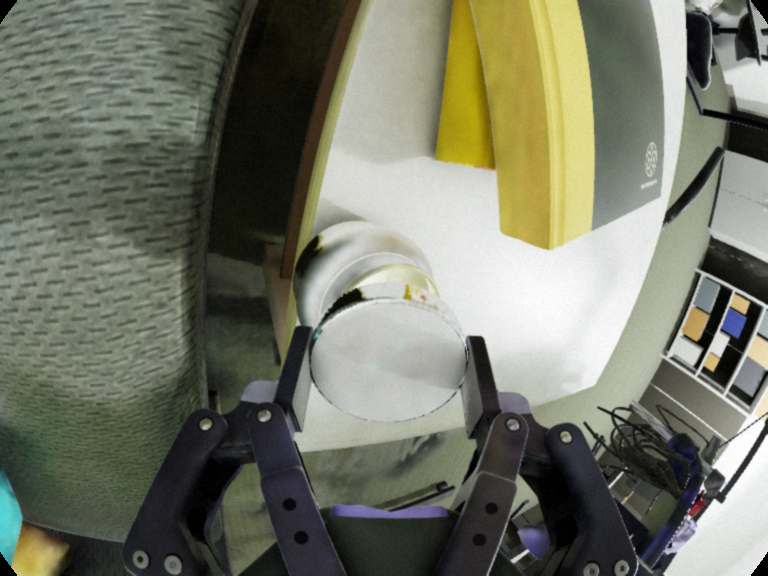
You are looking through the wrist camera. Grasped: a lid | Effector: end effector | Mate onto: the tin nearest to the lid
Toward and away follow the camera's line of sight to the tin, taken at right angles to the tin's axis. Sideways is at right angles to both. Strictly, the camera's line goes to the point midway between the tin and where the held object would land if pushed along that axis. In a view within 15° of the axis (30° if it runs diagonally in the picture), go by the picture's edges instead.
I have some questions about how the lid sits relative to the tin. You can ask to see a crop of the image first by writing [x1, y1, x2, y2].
[280, 220, 540, 480]
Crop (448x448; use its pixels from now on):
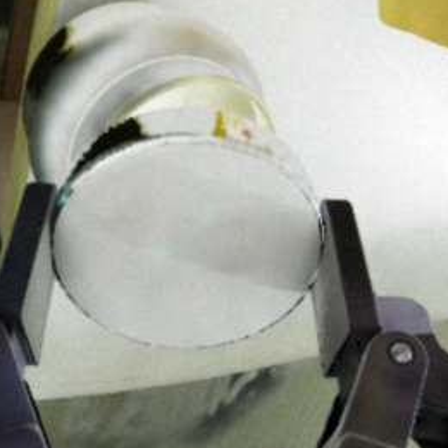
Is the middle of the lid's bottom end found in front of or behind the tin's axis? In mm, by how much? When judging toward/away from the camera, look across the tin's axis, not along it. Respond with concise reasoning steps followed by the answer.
Leading end at (186, 224), tin at (189, 179)
Gap along the axis ≈ 19.4 mm
Pushed straight on, it lands at (157, 185)
Its miss has a component of 15.4 px toward the viewer
Scale that way ≈ 2.85 px/mm
Offset = 15.4 / 2.85 = 5.4 mm
=> 5.4 mm in front
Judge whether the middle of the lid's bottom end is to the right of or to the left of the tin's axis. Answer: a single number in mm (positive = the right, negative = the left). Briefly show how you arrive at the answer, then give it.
Leading end at (186, 224), tin at (189, 179)
Gap along the axis ≈ 19.4 mm
Pushed straight on, it lands at (157, 185)
Its miss has a component of 28.8 px to the left
Scale that way ≈ 3.65 px/mm
Offset = 28.8 / 3.65 = 7.9 mm
=> -7.9
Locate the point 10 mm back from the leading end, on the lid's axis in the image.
(187, 250)
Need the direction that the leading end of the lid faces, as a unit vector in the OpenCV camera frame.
[0.01, -0.44, 0.90]
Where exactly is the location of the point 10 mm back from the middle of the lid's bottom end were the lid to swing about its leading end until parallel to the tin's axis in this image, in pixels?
(204, 248)
